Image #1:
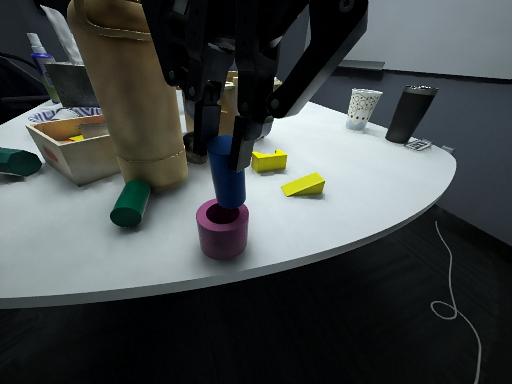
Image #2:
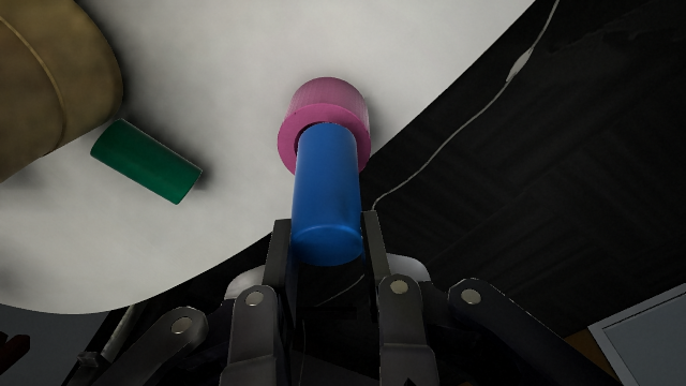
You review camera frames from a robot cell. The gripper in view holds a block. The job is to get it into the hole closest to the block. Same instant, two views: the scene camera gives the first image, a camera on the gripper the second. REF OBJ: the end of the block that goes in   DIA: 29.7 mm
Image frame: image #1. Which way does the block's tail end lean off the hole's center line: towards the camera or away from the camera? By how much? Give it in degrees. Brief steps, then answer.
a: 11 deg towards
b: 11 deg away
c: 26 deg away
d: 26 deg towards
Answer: If it were straight, the block would be seen about 54° from end-on
It's seen about 43° from end-on
Its tail end leans 54 - 43 = 11° towards the camera, so its leading end points away from the camera
Answer: a
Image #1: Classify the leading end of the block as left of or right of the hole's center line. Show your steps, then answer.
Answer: Leading end at [231, 198], hole at [223, 212]
Gap along the axis ≈ 13.7 mm
Pushed straight in, it lands at [231, 208]
Its miss has a component of 8.5 px right
Scale that way ≈ 0.99 px/mm
Offset = 8.5 / 0.99 = 8.6 mm
Answer: right
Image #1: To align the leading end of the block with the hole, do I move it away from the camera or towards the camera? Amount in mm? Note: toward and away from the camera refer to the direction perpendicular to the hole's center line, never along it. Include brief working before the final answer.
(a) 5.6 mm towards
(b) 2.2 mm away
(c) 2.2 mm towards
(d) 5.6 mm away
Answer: Image #1: leading end at [231, 198], hole at [223, 212]
Image #2: leading end at [327, 145], hole at [324, 148]
Let g be the gap along the axis, d the offset away from image #1's camera, and s the offset to the right in image #1
s ≈ 8.6 mm
In image #1 it looks 13.9 mm out along the axis: 0.76 g + 0.65 d - 0.02 s = 13.9
In image #2 it looks -2.0 mm out along the axis: 0.5 g - 0.58 d - 0.65 s = -2.0
Solving: g = 13.7 mm, d = 5.6 mm
Answer: a
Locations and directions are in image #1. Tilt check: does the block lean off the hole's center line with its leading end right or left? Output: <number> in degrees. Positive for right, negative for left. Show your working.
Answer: Leading end at [231, 198]
50 mm back along its center line: [226, 156]
If it were straight, that would be at [231, 150]
The difference has a component of 4.6 px left
At about 1.21 px/mm, that's 4.6 / 1.21 = 3.8 mm
Its tail end leans asin(3.8 / 50) = 4° that way, so its leading end points right
Answer: 4
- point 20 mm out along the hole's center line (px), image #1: [222, 196]
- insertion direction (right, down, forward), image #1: [-0.07, 0.82, 0.56]
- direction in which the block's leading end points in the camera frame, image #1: [-0.02, 0.70, 0.71]
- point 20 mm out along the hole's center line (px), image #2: [321, 168]
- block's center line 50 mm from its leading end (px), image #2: [328, 225]
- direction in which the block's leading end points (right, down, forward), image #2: [-0.04, -0.75, 0.66]
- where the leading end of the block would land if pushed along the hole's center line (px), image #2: [328, 132]
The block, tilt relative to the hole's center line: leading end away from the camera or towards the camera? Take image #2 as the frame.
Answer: towards
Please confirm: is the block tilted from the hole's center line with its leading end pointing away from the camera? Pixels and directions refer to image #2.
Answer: no
